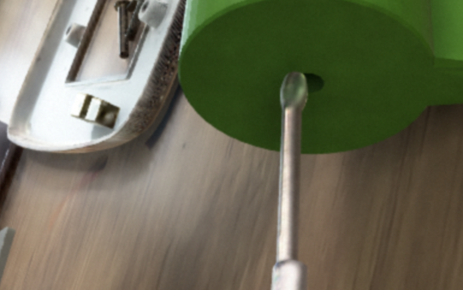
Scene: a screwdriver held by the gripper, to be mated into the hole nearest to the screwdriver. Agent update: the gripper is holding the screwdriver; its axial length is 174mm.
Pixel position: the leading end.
(295, 77)

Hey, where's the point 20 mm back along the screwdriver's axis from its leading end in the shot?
(290, 184)

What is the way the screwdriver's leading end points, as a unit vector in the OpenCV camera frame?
[0.00, -0.75, 0.66]

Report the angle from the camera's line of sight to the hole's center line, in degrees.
52.0

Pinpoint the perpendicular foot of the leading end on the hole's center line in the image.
(307, 88)

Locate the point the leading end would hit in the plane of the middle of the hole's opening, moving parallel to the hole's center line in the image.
(295, 72)

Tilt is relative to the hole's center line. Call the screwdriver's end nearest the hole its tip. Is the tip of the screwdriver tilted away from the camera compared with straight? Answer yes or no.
yes

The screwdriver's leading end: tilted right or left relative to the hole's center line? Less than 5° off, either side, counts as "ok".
ok

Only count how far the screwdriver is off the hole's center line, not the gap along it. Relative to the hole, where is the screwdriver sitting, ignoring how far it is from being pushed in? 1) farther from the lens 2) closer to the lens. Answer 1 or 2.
2

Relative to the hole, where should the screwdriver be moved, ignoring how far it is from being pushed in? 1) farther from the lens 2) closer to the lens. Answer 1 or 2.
1
